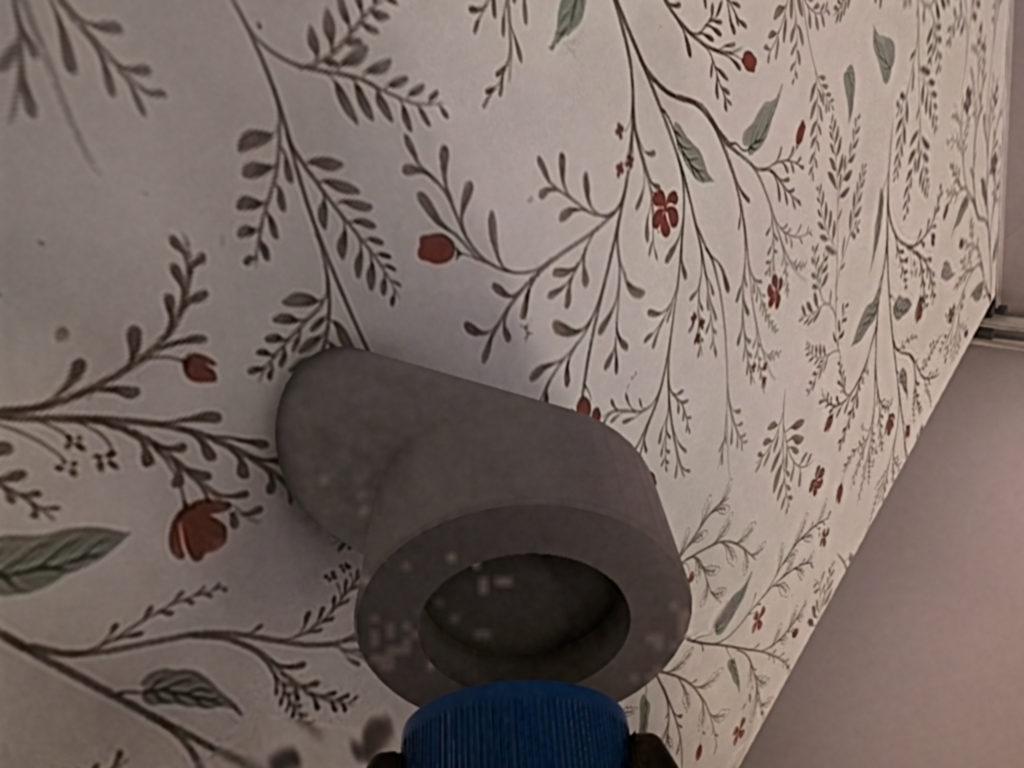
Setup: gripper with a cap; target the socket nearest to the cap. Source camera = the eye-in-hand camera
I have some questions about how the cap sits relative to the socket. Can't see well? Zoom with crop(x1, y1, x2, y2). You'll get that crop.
crop(290, 348, 710, 768)
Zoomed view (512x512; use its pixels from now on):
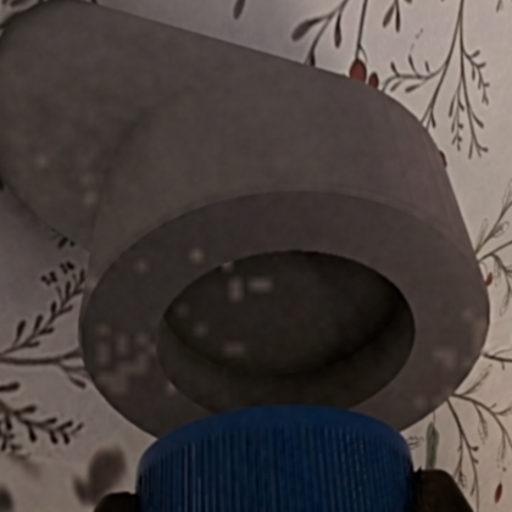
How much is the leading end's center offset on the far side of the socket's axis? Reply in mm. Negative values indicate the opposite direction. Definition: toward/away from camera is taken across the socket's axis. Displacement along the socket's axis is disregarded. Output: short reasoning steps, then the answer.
Leading end at (274, 468), socket at (286, 343)
Gap along the axis ≈ 14.8 mm
Pushed straight in, it lands at (267, 355)
Its miss has a component of 10.5 px farther from the camera
Scale that way ≈ 5.28 px/mm
Offset = 10.5 / 5.28 = 2.0 mm
=> +2.0
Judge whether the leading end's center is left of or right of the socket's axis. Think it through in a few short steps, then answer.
Leading end at (274, 468), socket at (286, 343)
Gap along the axis ≈ 14.8 mm
Pushed straight in, it lands at (267, 355)
Its miss has a component of 19.3 px left
Scale that way ≈ 8.05 px/mm
Offset = 19.3 / 8.05 = 2.4 mm
=> Left
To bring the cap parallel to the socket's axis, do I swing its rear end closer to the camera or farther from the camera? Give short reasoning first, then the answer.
If it were straight, the cap would be seen about 59° from end-on
It's seen about 68° from end-on
Its rear end leans 68 - 59 = 9° farther from the camera, so its leading end points closer to the camera
=> Closer
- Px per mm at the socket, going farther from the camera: 5.3
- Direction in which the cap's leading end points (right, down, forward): [-0.06, -0.66, 0.75]
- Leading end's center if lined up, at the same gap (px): (295, 456)
